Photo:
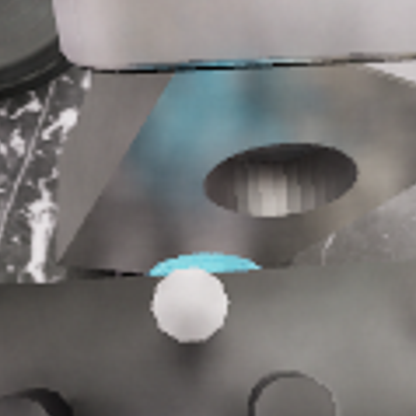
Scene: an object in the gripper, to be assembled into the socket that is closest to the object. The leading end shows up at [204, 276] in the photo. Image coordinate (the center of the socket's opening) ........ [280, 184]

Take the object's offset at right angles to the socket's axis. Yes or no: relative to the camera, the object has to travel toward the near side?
Yes
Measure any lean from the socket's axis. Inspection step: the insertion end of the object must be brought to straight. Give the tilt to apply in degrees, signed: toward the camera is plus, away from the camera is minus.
8°
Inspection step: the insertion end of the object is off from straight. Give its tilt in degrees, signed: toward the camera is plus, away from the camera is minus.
-8°
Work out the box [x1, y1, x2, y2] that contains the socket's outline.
[203, 143, 358, 215]
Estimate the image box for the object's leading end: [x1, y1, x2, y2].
[145, 249, 263, 299]
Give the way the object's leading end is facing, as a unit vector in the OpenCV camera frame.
[-0.07, -0.94, 0.35]
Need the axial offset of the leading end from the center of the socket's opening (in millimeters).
23
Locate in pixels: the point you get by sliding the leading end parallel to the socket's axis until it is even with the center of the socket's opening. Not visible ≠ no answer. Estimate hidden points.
[200, 205]
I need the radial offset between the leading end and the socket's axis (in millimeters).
26
